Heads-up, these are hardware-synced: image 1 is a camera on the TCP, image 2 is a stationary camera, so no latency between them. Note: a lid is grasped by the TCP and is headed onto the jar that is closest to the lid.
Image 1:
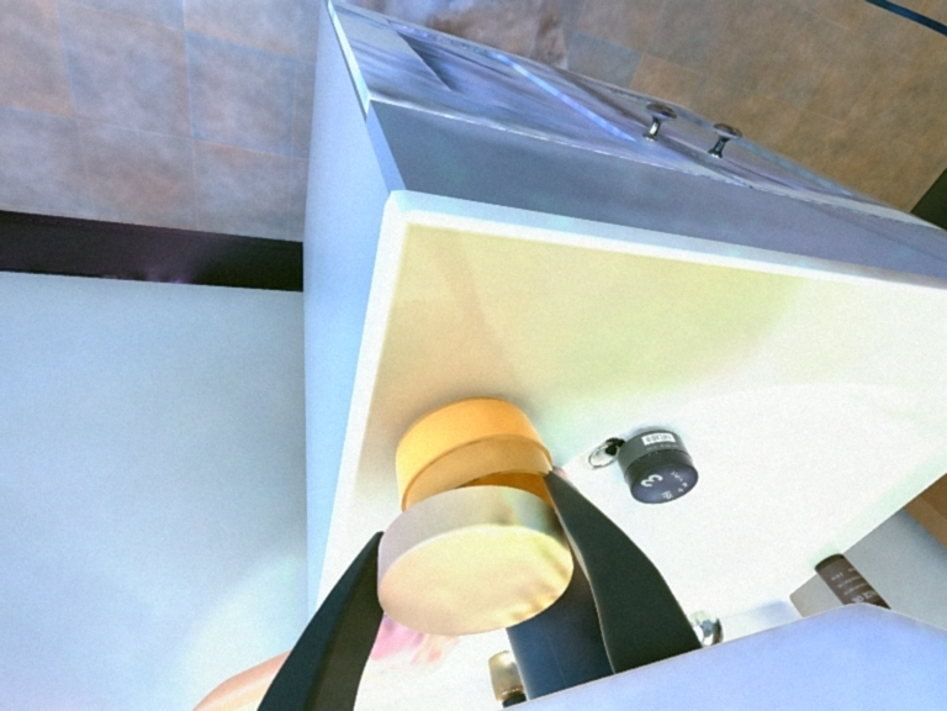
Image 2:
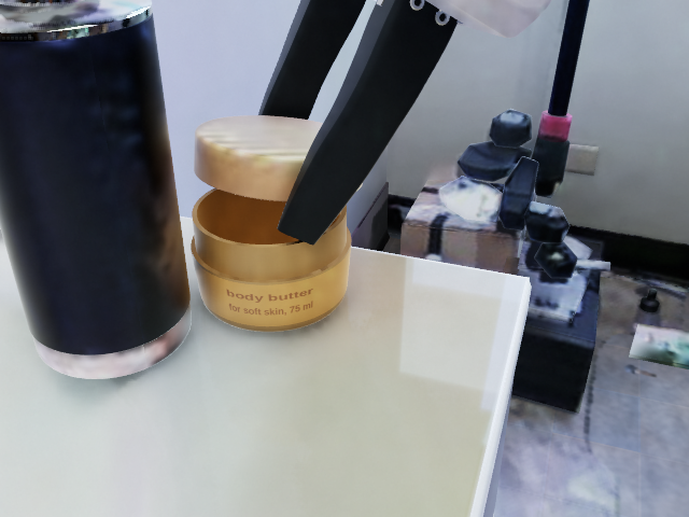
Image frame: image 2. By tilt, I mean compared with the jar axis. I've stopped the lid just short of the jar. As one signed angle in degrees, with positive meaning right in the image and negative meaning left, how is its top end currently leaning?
7°

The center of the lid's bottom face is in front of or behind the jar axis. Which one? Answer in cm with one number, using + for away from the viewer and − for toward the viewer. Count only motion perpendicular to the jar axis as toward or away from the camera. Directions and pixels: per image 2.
1.1

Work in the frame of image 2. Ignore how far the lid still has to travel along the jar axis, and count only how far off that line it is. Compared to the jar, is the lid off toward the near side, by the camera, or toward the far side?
Toward the far side, 11 mm.

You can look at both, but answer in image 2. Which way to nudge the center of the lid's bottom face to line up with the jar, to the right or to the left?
Left

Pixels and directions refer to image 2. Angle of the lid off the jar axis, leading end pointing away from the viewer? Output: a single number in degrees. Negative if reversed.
-8
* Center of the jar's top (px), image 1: [490, 519]
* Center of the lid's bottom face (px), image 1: [471, 546]
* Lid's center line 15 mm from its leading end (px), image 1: [477, 582]
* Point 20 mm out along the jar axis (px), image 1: [506, 564]
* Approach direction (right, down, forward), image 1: [-0.29, -0.63, 0.72]
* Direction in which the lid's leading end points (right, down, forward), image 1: [-0.14, -0.58, 0.81]
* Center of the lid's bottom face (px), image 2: [279, 174]
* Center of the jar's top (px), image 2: [269, 207]
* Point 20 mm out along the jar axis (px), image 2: [267, 164]
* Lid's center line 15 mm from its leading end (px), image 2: [281, 140]
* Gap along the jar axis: 1.0 cm
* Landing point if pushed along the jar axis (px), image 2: [280, 196]
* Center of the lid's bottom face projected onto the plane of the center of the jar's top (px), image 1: [464, 522]

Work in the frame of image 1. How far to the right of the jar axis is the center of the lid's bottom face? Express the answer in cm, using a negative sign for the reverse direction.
-1.1
